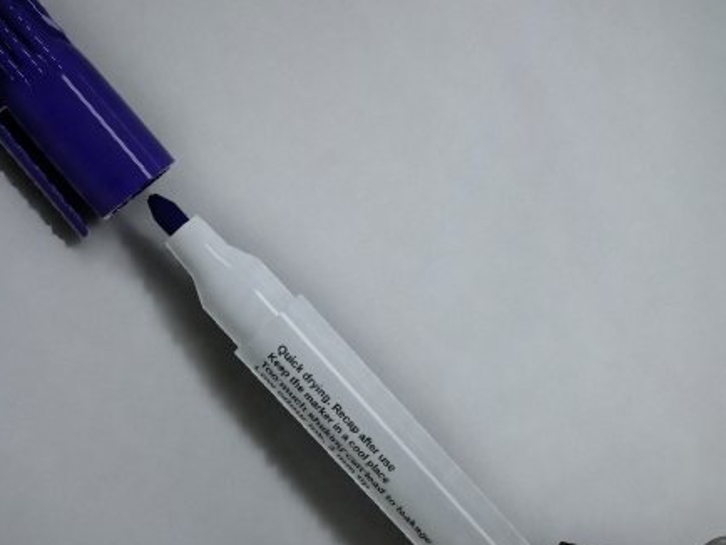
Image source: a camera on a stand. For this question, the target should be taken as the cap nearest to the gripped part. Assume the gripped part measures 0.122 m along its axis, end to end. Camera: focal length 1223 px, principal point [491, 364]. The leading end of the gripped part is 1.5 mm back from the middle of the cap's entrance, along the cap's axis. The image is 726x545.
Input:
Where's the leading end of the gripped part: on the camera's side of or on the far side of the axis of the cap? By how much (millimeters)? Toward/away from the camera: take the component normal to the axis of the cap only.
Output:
Unclear from this view: probably between 22.0 mm to the camera's side and 6.0 mm to the far side. A closer look or another angle would help.
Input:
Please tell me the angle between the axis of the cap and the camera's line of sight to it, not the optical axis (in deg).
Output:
88°
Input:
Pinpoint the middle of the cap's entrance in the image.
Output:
[139, 191]
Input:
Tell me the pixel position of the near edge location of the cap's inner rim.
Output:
[138, 189]
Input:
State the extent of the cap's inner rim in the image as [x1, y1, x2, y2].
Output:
[108, 166, 170, 215]
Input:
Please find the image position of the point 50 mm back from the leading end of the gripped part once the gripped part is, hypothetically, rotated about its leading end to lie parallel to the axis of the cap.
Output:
[342, 419]
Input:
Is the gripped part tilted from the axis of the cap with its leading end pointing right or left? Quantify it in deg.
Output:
left, 2°
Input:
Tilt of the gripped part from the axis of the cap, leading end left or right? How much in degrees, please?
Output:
left, 2°
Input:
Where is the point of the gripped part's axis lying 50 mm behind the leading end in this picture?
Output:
[353, 415]
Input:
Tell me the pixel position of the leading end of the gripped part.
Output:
[149, 195]
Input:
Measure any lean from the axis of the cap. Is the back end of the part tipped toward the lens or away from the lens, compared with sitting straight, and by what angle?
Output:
Toward the lens, 5°
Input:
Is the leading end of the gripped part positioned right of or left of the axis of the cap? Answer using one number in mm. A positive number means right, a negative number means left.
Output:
+0.8
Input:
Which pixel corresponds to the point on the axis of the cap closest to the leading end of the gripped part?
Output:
[146, 198]
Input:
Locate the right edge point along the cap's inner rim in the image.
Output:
[171, 166]
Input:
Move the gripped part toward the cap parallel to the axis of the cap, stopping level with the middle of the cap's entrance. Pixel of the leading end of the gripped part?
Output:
[143, 187]
